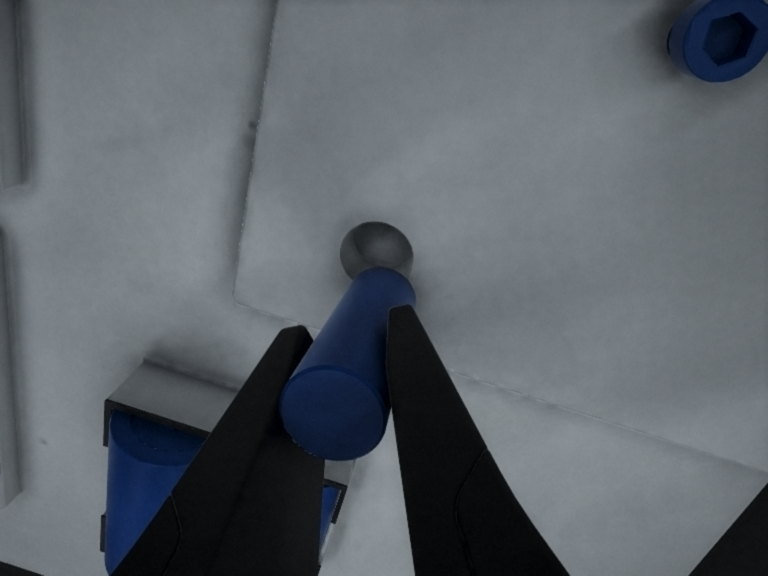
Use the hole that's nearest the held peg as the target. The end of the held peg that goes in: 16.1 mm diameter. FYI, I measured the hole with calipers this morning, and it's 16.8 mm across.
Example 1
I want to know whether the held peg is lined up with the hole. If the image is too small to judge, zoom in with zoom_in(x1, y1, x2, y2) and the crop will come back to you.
zoom_in(160, 50, 600, 490)
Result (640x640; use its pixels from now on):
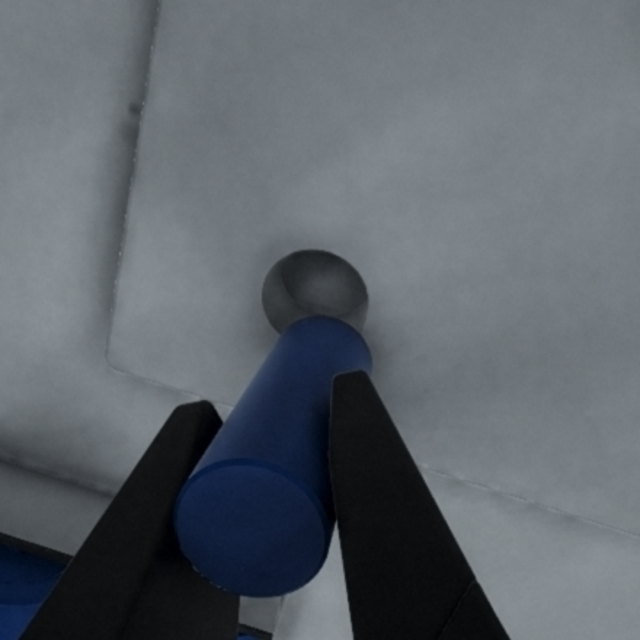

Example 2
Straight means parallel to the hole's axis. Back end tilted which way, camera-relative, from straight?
Toward the camera.

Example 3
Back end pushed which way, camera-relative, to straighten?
Away from the camera.

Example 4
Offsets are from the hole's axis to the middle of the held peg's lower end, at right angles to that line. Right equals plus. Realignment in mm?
-4.7 mm

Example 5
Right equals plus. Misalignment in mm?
4.7 mm

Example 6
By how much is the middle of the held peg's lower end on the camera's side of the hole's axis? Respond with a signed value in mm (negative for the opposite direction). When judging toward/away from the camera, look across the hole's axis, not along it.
-8.3

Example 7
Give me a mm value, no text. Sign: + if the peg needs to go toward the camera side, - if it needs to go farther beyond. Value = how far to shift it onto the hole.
8.3

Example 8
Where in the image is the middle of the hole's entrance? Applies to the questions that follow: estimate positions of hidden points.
(314, 301)

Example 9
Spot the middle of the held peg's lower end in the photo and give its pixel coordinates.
(322, 363)

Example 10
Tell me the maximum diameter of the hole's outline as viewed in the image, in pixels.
108

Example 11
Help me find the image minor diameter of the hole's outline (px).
97

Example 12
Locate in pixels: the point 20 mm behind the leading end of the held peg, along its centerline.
(301, 413)

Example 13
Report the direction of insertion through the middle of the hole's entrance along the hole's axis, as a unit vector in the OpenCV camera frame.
[0.15, -0.43, 0.89]

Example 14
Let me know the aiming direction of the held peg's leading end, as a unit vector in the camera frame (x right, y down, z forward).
[0.14, -0.32, 0.94]

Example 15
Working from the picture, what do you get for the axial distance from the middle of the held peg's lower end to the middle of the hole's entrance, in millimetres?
2.8

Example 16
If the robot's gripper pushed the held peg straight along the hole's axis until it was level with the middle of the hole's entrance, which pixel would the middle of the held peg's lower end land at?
(325, 355)
